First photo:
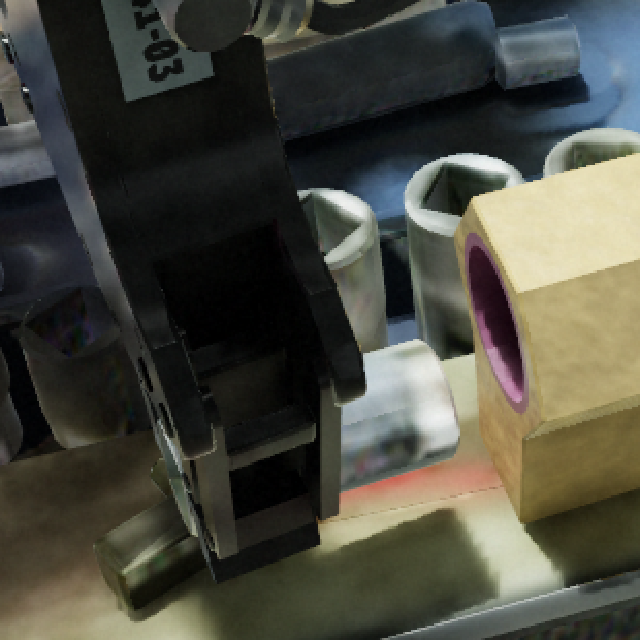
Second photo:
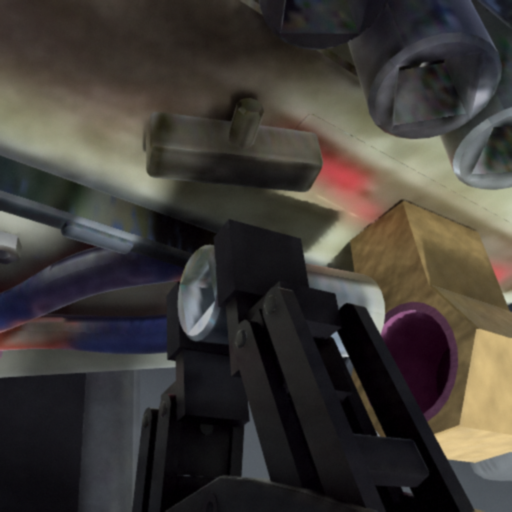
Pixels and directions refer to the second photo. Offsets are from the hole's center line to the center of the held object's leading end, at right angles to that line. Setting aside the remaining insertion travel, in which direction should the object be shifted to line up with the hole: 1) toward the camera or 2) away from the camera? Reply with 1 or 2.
1

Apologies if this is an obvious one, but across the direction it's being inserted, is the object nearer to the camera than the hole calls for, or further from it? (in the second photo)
further

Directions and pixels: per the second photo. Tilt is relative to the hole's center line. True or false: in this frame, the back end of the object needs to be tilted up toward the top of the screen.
True

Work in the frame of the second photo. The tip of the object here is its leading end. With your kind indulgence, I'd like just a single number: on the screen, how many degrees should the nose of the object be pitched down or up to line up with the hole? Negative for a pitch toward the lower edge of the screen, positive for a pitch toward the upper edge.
-5°

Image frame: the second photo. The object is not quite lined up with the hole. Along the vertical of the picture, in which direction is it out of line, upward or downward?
Upward

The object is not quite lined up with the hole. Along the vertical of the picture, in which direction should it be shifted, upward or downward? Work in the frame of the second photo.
Downward

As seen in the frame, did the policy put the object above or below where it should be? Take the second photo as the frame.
Above
